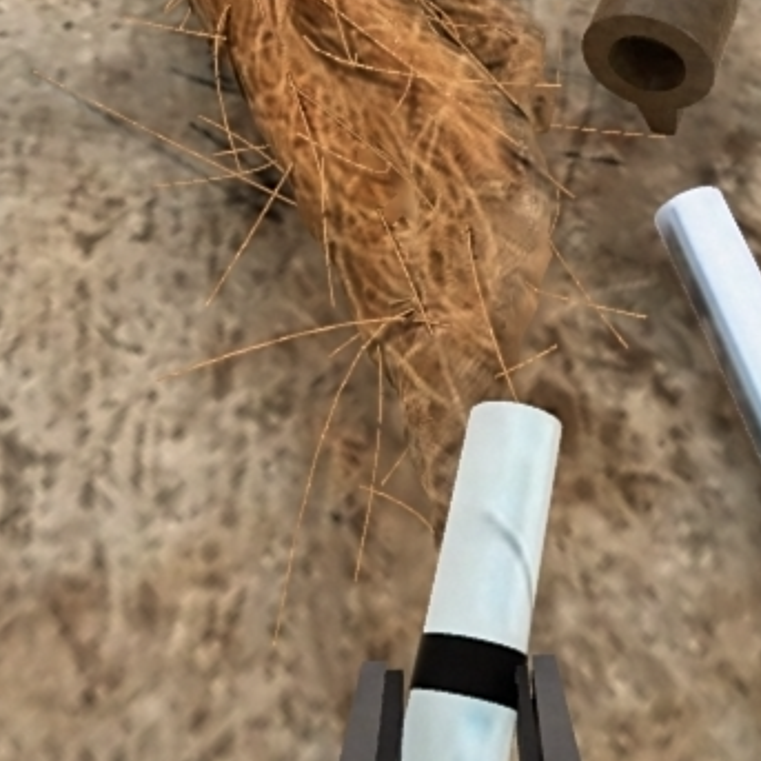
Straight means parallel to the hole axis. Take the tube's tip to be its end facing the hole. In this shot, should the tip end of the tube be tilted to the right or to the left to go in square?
It should be tilted to the right.
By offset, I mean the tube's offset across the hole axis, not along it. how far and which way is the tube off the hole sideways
2.0 mm right
